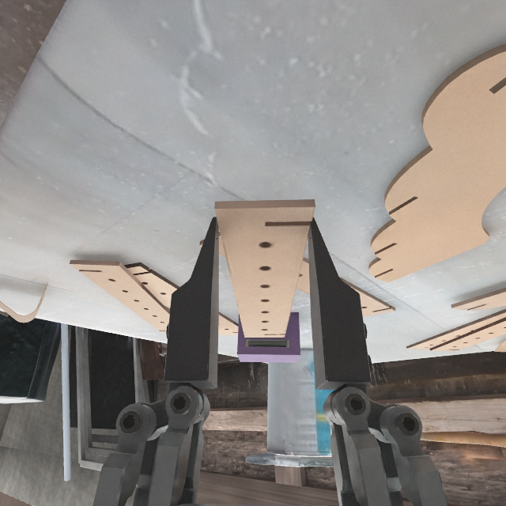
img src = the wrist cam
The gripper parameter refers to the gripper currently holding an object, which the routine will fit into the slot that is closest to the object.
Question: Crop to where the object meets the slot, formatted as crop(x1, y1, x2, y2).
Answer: crop(200, 270, 300, 370)
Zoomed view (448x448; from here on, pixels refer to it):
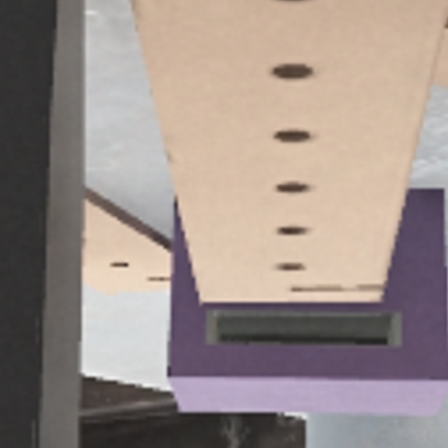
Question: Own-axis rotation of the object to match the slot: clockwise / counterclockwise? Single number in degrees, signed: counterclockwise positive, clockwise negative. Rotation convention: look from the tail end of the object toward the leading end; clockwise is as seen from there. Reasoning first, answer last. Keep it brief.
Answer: Across its leading end, its midline runs from (200, 294) to (380, 292)
Matched to the slot, that would run from (200, 292) to (380, 294)
So it's rolled about 1° counterclockwise
Final answer: -1
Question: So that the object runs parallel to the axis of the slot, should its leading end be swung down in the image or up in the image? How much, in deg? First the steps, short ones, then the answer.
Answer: Leading end at (290, 293)
50 mm back along its center line: (290, 223)
If it were straight, that would be at (288, 220)
The difference has a component of 2.8 px down in the image
At about 6.11 px/mm, that's 2.8 / 6.11 = 0.5 mm
Its tail end leans asin(0.5 / 50) = 1° that way, so its leading end points up in the image
Final answer: down, 1 deg
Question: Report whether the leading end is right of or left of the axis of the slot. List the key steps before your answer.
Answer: Leading end at (290, 293), slot at (303, 328)
Gap along the axis ≈ 32.3 mm
Pushed straight in, it lands at (291, 330)
Its miss has a component of 11.8 px left
Scale that way ≈ 4.82 px/mm
Offset = 11.8 / 4.82 = 2.4 mm
Final answer: left
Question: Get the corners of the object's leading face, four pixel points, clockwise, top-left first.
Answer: (200, 286), (380, 284), (381, 300), (200, 302)
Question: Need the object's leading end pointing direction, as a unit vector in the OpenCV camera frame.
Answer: [0.03, 0.44, 0.90]
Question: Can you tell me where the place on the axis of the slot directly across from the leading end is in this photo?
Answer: (303, 291)
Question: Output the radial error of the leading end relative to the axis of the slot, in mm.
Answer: 2.5 mm
